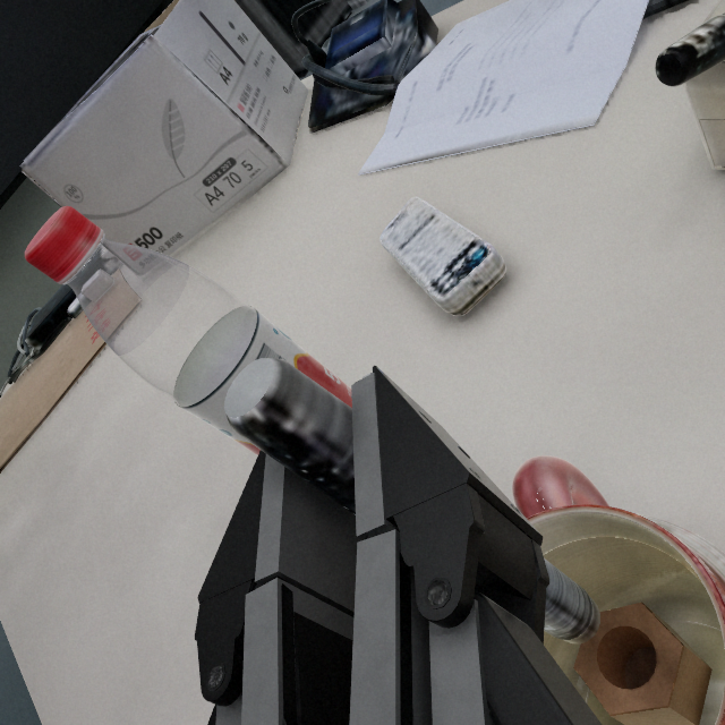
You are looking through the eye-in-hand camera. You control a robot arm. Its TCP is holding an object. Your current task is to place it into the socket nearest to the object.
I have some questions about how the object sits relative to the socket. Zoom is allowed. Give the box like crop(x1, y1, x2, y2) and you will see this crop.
crop(510, 555, 680, 725)
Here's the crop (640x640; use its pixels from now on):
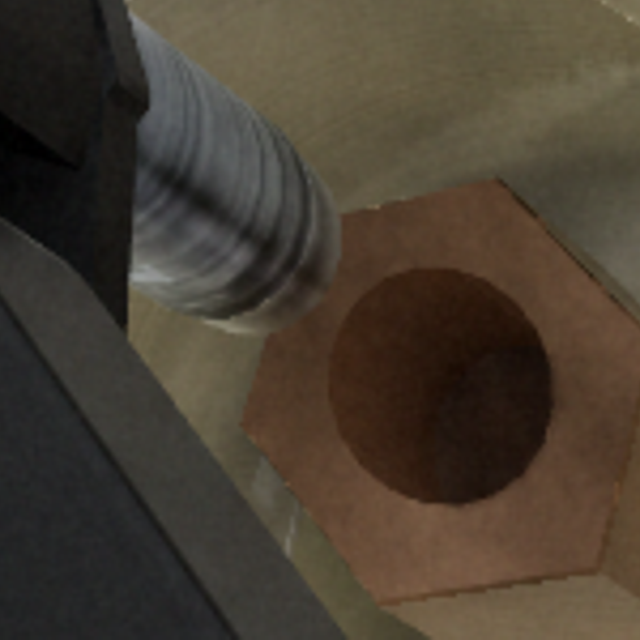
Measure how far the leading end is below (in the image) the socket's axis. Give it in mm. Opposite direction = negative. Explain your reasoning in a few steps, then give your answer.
Leading end at x=258, y=242, socket at x=437, y=383
Gap along the axis ≈ 22.9 mm
Pushed straight in, it lands at x=374, y=326
Its miss has a component of 71.2 px up in the image
Scale that way ≈ 11.91 px/mm
Offset = 71.2 / 11.91 = 6.0 mm
So: -6.0
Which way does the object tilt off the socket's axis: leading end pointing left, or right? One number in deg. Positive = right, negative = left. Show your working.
Leading end at x=258, y=242
10 mm back along its center line: x=206, y=206
If it were straight, that would be at x=203, y=202
The difference has a component of 2.1 px right
At about 11.53 px/mm, that's 2.1 / 11.53 = 0.2 mm
Its back end leans asin(0.2 / 10) = 1° that way, so its leading end points left
So: -1
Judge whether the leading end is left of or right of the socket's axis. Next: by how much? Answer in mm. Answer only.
Left, 4.1 mm
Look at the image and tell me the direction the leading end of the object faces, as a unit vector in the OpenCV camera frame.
[0.62, 0.53, 0.57]
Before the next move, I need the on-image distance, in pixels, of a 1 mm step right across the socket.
11.3
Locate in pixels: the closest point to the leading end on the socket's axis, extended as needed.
x=322, y=300
